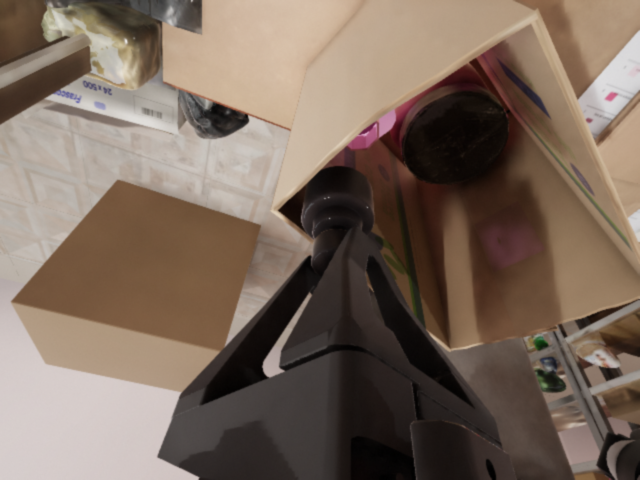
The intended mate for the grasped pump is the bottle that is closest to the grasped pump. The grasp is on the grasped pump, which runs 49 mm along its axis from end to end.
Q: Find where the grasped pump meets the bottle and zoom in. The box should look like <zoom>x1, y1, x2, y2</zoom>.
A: <zoom>250, 80, 490, 320</zoom>
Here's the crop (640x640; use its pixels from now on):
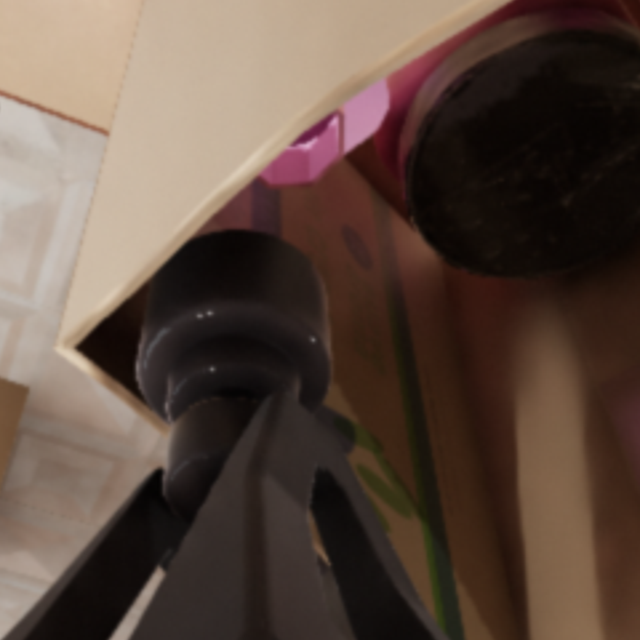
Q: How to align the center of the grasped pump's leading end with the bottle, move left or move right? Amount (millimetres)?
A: Right, 10.4 mm
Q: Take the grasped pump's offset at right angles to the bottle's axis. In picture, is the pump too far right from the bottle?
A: No
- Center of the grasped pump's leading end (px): (236, 306)
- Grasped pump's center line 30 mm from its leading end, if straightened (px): (229, 412)
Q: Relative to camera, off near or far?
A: Near
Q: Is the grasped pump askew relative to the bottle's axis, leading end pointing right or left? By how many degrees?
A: Left, 1°
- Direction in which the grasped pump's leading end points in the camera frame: [0.06, -0.71, 0.70]
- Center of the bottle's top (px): (289, 139)
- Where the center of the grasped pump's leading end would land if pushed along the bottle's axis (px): (248, 131)
